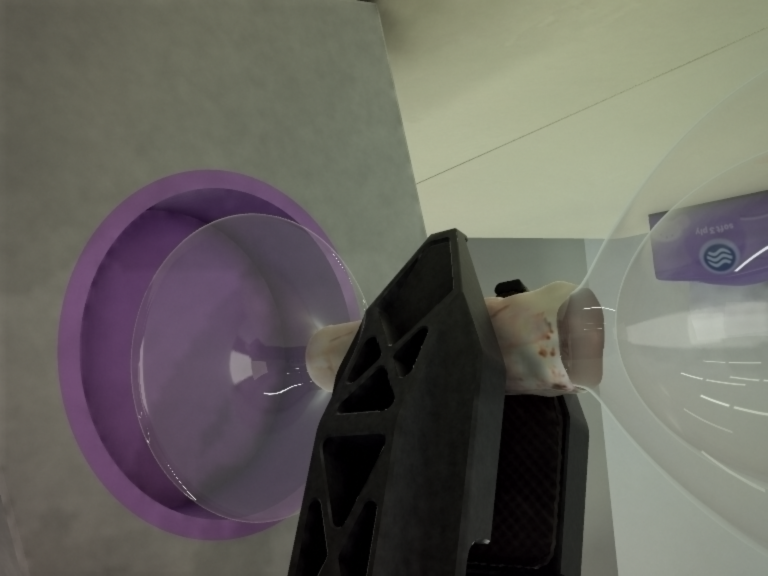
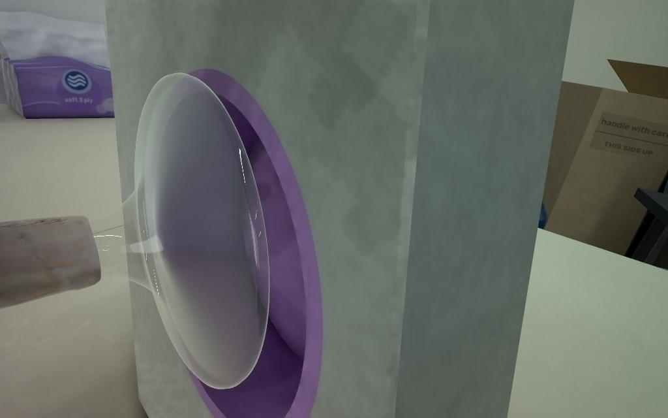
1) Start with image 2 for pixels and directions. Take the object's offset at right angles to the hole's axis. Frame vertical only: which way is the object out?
Toward the top

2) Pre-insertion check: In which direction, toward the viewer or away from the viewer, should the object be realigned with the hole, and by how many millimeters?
Toward the viewer, 4.2 mm

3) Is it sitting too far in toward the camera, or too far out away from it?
Too far out away from it
